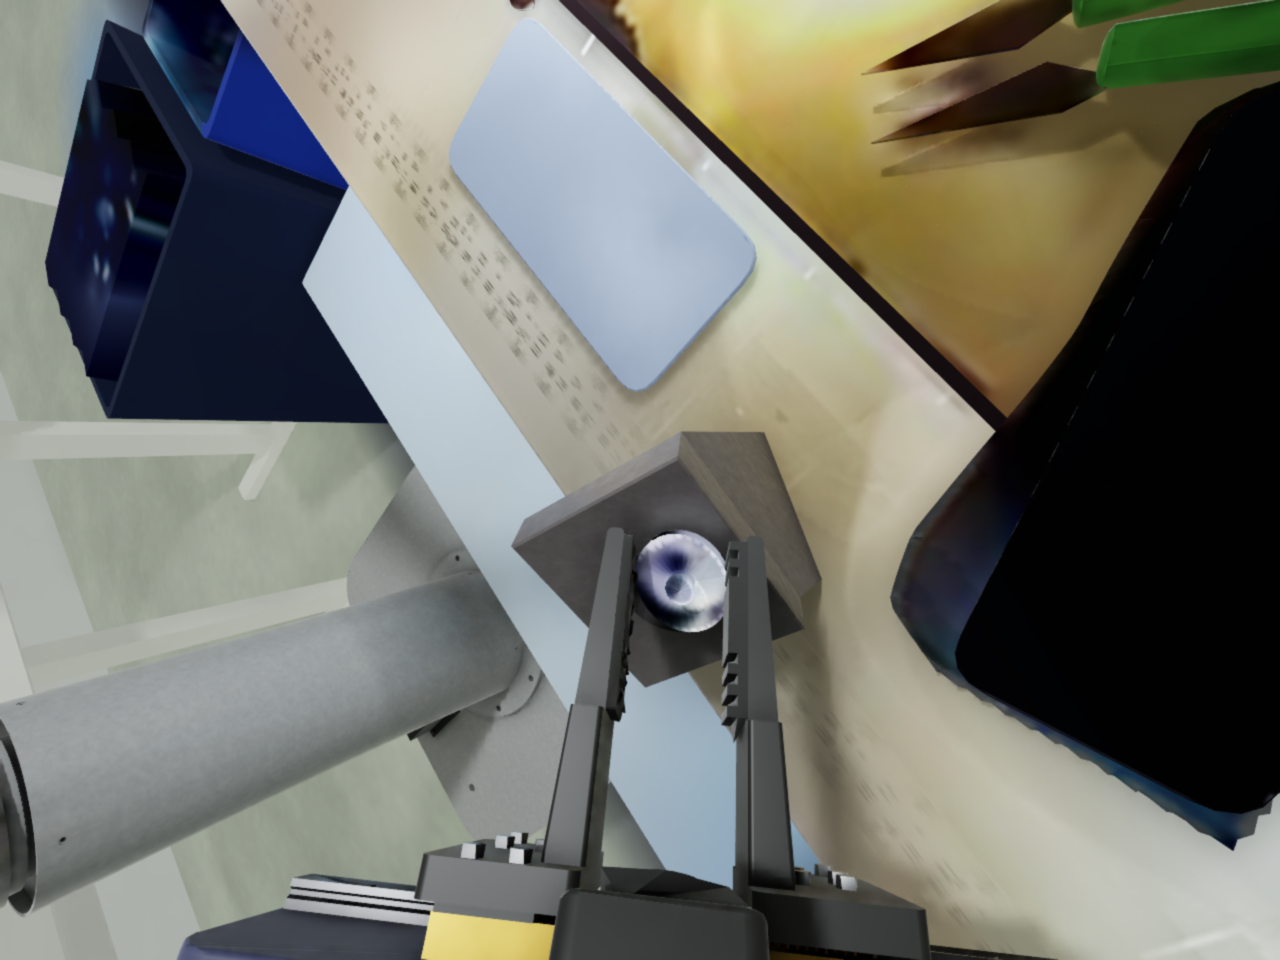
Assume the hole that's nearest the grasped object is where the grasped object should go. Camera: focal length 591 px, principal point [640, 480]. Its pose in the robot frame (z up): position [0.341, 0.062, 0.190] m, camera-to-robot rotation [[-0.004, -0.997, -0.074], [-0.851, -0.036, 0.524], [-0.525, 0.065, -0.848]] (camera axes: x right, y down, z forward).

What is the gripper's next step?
Tilt the grasped object's back end 24 degrees farther from the camera, pivoting on its leading end. Shift the grasped object 3.3 mm left and 10.9 mm farther from the camera. Then push it straight in.

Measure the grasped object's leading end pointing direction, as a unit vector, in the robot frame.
[0.05, 0.43, -0.90]

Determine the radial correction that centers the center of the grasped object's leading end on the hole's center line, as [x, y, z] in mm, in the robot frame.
[-9.3, 6.1, -2.6]

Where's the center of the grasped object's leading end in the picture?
[685, 575]

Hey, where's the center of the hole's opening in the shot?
[670, 593]

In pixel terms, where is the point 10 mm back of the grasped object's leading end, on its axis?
[683, 587]

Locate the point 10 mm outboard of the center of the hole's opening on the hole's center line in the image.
[667, 620]

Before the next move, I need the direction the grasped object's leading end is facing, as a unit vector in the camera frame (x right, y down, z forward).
[0.10, -0.12, 0.99]

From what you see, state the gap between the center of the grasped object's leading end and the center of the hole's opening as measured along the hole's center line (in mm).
4.8

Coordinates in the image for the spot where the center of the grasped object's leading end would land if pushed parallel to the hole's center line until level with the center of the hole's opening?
[686, 563]
